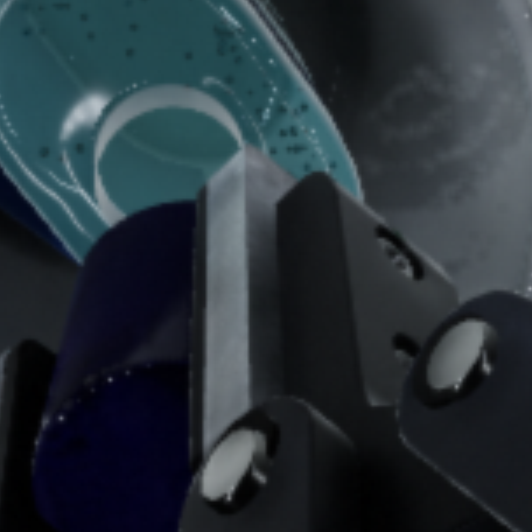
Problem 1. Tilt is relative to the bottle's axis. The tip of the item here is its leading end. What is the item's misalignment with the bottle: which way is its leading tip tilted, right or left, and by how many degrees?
Right, 5.0 degrees
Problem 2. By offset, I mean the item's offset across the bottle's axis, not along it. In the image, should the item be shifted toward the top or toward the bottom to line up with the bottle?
Toward the top
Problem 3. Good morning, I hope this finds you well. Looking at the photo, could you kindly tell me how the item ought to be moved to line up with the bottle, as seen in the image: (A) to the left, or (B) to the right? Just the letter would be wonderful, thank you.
A
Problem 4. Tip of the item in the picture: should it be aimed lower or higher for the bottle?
lower
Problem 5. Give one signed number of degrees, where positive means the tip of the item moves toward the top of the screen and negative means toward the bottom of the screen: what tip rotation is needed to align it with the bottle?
-14.0
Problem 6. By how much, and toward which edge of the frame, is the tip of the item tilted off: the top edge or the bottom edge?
14.0° toward the top edge
